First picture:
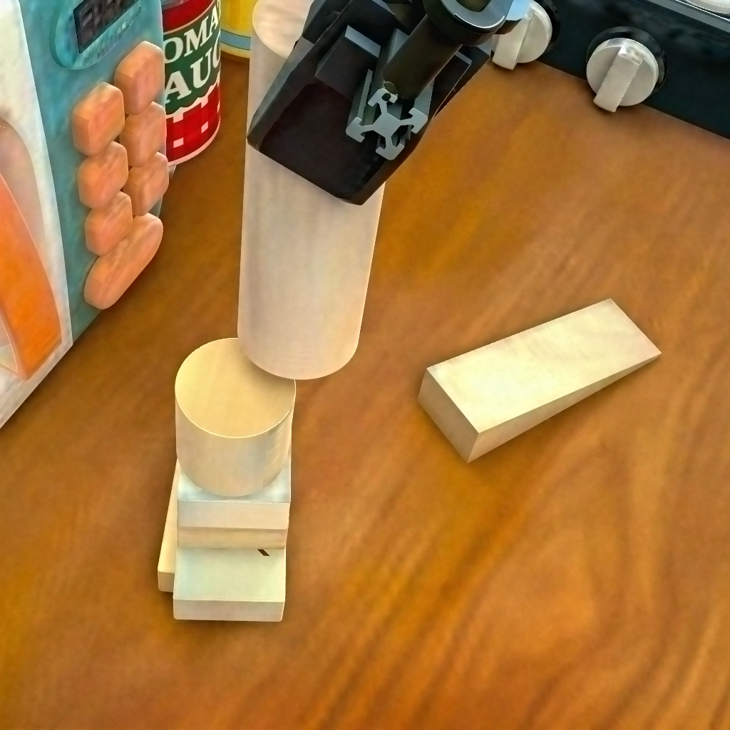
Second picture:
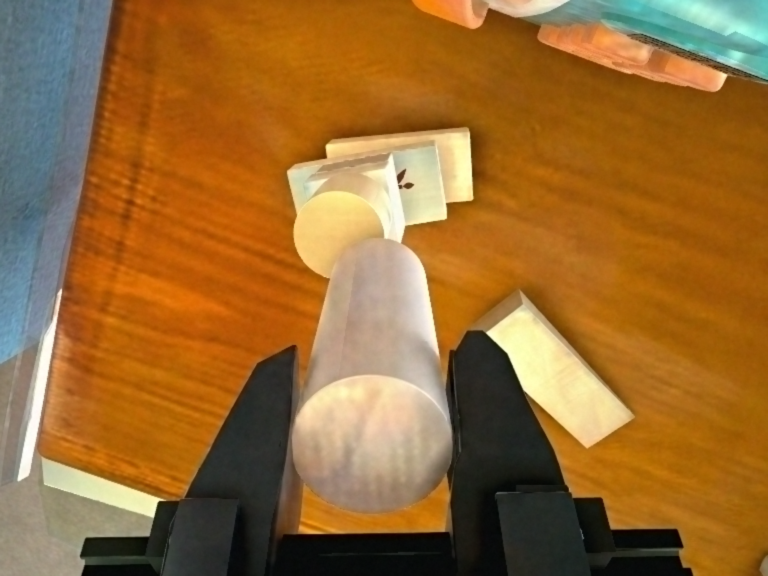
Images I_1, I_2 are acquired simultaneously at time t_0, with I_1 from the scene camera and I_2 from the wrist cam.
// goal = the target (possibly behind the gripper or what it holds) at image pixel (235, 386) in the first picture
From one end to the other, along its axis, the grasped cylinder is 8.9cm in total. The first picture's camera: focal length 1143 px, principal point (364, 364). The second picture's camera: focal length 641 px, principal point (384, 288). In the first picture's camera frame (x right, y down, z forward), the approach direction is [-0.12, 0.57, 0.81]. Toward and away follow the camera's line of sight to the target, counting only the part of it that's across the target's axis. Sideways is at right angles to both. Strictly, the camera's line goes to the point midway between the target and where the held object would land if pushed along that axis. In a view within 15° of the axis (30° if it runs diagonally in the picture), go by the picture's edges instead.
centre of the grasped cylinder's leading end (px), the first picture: (298, 333)
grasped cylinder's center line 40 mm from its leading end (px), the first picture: (311, 213)
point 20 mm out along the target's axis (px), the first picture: (238, 337)
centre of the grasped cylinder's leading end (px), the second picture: (378, 283)
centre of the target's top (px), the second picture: (338, 236)
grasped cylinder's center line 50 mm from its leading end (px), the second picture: (375, 354)
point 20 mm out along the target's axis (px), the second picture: (328, 256)
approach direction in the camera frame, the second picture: [0.09, -0.36, 0.93]
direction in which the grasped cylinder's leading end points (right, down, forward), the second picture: [0.01, -0.35, 0.94]
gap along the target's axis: 0.81 cm
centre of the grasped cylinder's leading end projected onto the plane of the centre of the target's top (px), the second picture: (380, 274)
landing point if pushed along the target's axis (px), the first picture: (295, 352)

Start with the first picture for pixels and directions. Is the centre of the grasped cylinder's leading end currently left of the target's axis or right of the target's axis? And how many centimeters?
right, 1.40 cm

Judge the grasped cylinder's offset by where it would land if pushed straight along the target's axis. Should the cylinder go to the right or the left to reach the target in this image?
The left

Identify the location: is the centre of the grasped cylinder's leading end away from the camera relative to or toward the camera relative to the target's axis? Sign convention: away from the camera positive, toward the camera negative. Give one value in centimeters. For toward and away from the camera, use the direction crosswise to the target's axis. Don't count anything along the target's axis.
+1.16

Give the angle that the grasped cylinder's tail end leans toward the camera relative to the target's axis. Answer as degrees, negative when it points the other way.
-5

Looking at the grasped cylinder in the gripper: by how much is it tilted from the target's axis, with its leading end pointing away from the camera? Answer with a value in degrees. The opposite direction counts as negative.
-5

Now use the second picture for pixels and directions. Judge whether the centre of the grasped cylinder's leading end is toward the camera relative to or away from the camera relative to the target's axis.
away

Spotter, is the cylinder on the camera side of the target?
No
